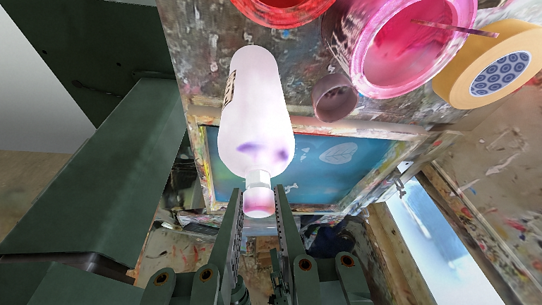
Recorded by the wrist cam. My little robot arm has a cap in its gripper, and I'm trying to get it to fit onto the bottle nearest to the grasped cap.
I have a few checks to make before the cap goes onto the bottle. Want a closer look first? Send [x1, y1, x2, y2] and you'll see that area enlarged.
[200, 150, 300, 250]
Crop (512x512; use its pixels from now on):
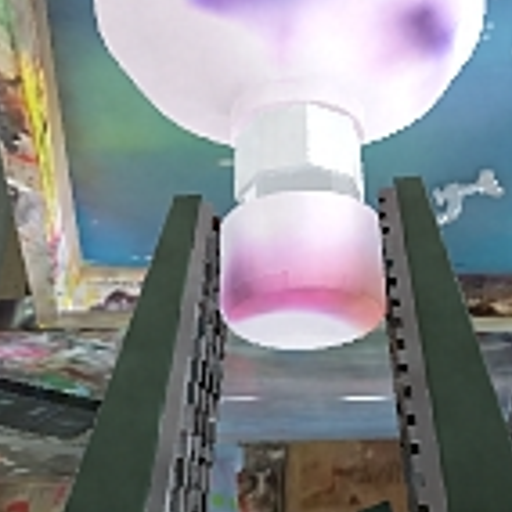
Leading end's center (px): [301, 231]
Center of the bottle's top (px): [299, 198]
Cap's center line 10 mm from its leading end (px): [303, 285]
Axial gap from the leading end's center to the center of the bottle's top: 5.4 mm
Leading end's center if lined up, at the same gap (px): [300, 226]
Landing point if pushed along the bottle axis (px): [301, 203]
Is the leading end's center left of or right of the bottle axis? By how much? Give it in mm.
Right, 0.3 mm
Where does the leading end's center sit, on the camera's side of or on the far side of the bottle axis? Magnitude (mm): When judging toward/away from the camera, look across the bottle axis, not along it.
Far side, 1.6 mm
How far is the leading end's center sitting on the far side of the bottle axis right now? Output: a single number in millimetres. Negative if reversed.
+1.6
